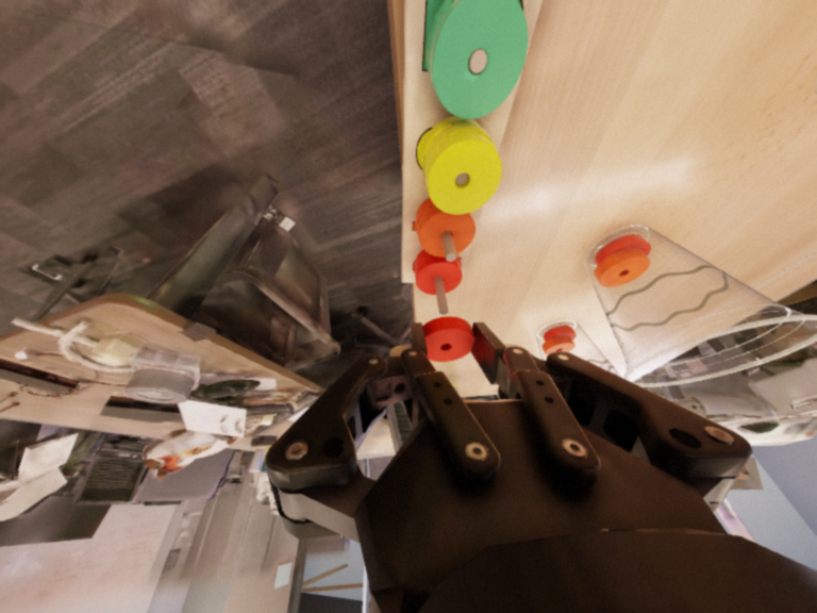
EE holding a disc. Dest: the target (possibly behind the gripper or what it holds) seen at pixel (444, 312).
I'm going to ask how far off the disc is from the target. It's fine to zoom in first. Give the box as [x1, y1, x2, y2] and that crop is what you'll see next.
[400, 270, 510, 380]
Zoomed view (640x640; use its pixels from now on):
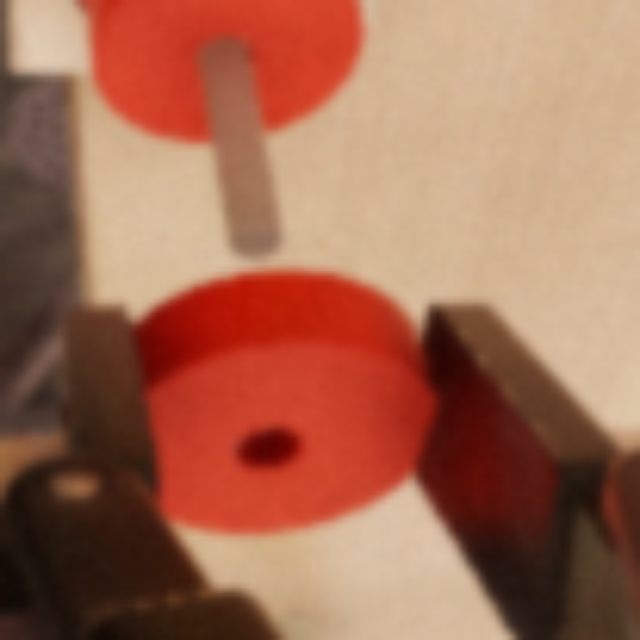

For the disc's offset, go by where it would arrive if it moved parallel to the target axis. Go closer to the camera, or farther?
Closer.

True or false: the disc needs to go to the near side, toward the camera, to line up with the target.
True

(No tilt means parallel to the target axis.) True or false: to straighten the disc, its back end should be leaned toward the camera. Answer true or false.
false

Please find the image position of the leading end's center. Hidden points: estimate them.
(260, 373)

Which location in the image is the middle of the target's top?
(257, 245)

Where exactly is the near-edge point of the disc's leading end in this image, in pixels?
(240, 270)

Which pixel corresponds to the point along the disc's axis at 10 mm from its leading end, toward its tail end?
(274, 445)

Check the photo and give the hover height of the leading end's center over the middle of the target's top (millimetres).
16.4

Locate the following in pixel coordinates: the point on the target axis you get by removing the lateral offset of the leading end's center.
(278, 360)

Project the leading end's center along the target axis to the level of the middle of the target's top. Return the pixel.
(240, 258)
